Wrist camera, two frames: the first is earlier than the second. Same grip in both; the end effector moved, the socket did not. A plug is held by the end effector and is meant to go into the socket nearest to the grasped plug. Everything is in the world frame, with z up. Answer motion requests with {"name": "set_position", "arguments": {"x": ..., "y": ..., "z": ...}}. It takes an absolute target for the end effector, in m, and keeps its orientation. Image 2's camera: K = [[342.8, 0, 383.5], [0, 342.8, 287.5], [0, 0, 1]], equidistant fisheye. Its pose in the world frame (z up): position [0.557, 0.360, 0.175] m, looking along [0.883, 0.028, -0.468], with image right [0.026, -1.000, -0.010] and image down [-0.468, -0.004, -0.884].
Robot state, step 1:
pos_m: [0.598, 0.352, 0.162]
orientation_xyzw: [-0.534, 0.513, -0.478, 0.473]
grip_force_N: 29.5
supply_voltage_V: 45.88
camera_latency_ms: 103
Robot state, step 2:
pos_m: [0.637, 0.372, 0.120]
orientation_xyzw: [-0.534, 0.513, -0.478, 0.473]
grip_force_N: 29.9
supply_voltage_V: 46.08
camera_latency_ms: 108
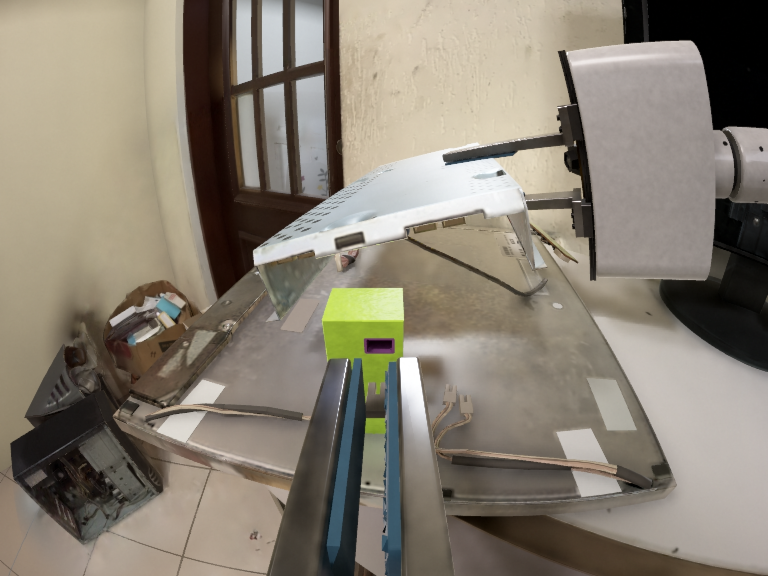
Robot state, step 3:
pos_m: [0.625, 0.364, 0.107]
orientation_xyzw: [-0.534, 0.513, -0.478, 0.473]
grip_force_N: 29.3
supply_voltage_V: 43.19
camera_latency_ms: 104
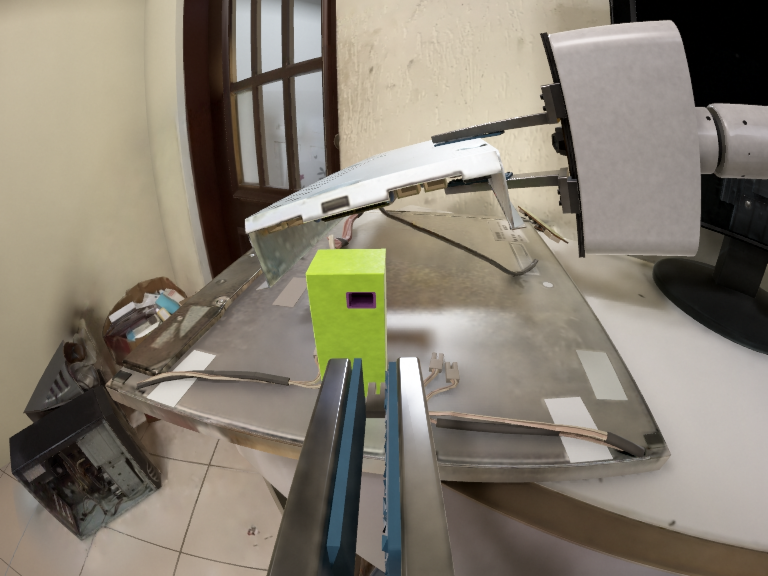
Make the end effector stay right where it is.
{"name": "set_position", "arguments": {"x": 0.625, "y": 0.364, "z": 0.107}}
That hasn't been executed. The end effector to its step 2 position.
{"name": "set_position", "arguments": {"x": 0.637, "y": 0.372, "z": 0.120}}
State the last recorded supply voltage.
43.19 V
